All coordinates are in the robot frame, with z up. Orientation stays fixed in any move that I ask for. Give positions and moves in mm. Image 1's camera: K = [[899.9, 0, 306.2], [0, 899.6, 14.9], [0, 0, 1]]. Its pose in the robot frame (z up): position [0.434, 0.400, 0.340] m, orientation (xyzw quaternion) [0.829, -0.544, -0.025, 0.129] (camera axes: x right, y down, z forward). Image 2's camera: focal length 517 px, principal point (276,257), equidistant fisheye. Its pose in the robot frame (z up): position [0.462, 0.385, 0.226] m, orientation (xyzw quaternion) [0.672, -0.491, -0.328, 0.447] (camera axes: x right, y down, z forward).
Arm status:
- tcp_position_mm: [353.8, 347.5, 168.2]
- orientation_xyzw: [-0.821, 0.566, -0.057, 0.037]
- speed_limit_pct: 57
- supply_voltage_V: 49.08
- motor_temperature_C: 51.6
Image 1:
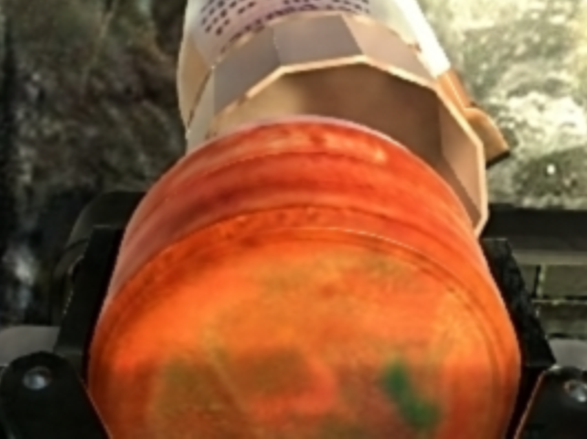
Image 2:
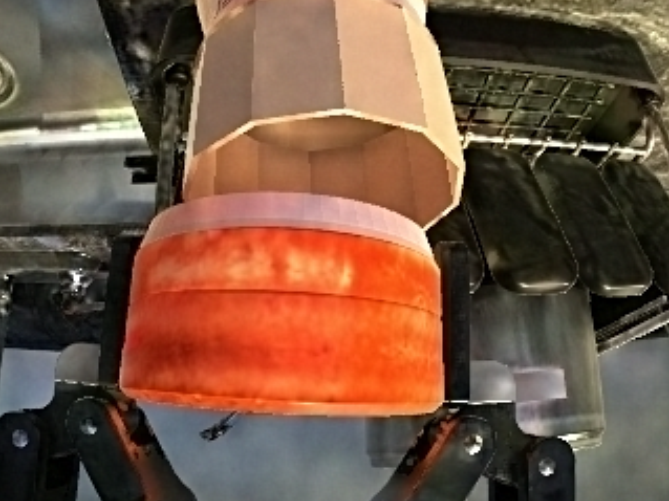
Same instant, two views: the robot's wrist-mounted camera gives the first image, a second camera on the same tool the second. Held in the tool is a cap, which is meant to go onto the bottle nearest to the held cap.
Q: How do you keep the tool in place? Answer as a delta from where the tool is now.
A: [0.0, 0.0, 0.0]
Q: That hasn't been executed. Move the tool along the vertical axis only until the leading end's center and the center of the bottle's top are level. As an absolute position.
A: [353.8, 347.5, 161.2]
